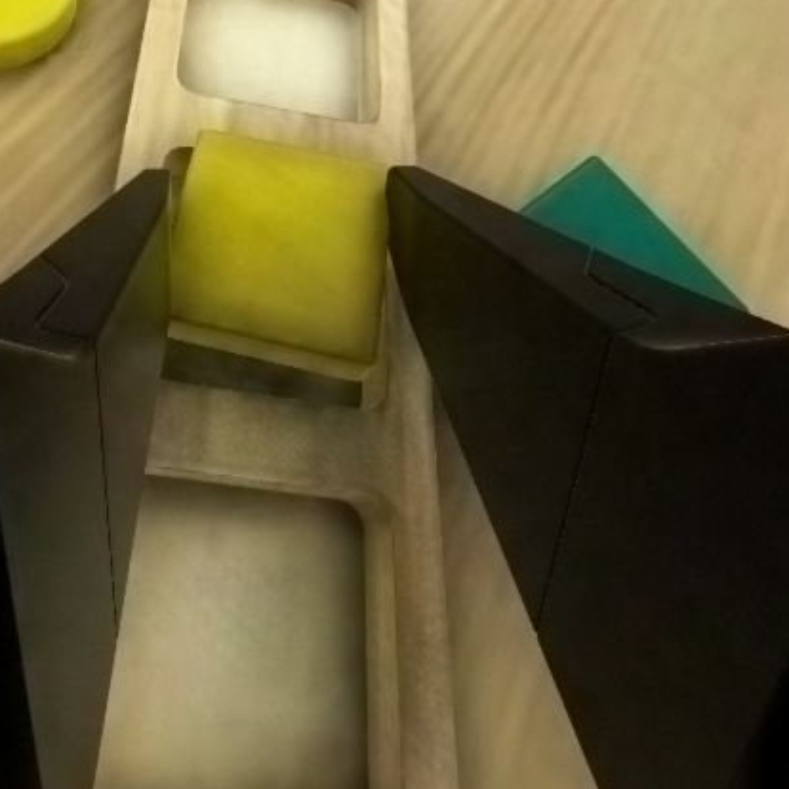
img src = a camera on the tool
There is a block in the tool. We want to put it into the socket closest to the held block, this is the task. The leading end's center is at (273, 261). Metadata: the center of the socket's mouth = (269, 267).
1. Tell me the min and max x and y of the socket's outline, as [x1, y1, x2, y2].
[129, 142, 390, 413]
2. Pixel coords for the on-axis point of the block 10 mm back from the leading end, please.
(279, 235)
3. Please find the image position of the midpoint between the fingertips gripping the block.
(270, 200)
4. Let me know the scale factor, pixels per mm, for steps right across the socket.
6.0
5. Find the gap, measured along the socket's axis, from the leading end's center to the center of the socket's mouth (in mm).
3 mm
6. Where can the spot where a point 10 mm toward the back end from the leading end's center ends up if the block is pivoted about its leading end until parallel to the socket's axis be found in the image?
(289, 238)
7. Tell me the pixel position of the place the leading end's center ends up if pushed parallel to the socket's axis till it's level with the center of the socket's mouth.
(268, 267)
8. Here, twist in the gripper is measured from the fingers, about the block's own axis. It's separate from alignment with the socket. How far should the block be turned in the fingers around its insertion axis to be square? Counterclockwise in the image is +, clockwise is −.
14°
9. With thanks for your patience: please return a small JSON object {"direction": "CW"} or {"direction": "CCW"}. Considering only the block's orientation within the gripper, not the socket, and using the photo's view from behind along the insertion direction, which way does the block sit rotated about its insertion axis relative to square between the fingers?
{"direction": "CW"}
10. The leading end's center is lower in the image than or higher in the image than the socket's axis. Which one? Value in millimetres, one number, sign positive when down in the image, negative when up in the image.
0
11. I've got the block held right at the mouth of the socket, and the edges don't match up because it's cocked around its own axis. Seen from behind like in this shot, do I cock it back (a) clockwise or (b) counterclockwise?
b
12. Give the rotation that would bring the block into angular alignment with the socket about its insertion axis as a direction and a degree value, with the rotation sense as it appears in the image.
anticlockwise 7 deg
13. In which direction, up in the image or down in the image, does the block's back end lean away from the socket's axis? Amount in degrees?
up, 2°
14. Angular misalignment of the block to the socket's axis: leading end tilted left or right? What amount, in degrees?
right, 9°
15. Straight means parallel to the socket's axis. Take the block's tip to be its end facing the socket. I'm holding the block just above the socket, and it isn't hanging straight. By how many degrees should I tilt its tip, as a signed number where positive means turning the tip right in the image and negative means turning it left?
-9°
